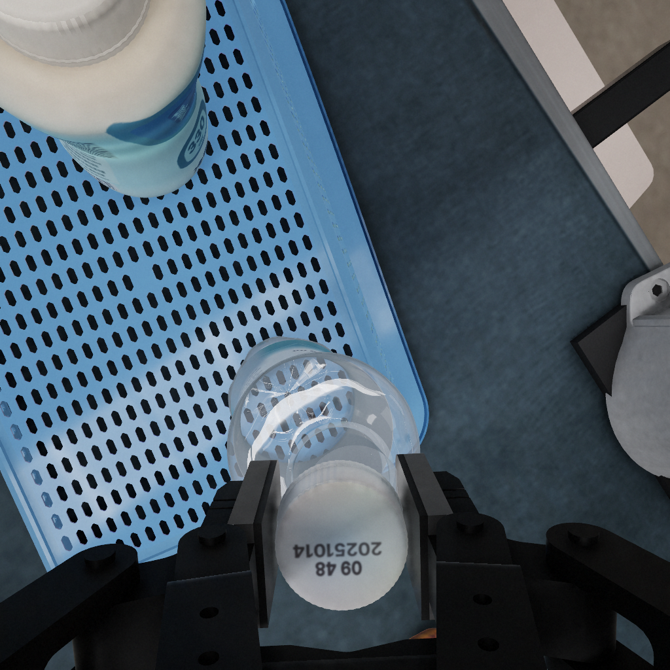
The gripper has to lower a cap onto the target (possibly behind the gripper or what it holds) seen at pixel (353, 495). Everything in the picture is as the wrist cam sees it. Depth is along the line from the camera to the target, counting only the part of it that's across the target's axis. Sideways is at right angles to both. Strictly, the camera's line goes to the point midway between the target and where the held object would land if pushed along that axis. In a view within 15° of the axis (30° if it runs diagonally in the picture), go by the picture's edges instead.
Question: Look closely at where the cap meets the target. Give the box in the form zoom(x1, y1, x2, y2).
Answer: zoom(210, 410, 440, 640)
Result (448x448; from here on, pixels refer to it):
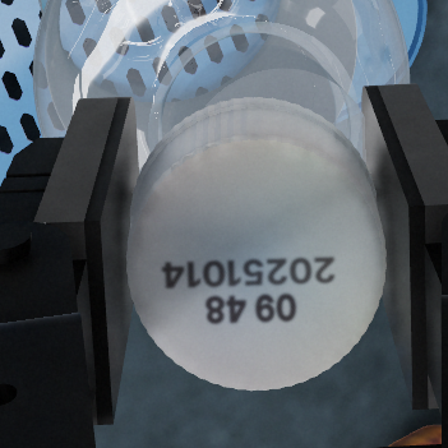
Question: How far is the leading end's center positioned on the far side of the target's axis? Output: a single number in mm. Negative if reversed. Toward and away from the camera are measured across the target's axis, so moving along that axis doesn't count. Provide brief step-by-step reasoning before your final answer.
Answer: Leading end at (254, 220), target at (279, 165)
Gap along the axis ≈ 4.0 mm
Pushed straight on, it lands at (248, 208)
Its miss has a component of 20.7 px to the far side
Scale that way ≈ 7.59 px/mm
Offset = 20.7 / 7.59 = 2.7 mm
Answer: +2.7
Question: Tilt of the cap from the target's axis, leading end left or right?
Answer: right
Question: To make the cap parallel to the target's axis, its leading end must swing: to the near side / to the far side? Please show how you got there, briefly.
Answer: Leading end at (254, 220)
10 mm back along its center line: (255, 250)
If it were straight, that would be at (270, 252)
The difference has a component of 9.0 px to the near side
At about 8.31 px/mm, that's 9.0 / 8.31 = 1.1 mm
Its tail end leans asin(1.1 / 10) = 6° that way, so its leading end points to the far side
Answer: near side
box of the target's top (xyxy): [181, 69, 374, 261]
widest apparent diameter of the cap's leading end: 249 px
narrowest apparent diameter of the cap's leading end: 244 px
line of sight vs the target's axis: 22 deg
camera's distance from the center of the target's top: 15.7 cm
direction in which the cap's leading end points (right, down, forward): [0.00, -0.04, 1.00]
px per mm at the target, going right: 8.0
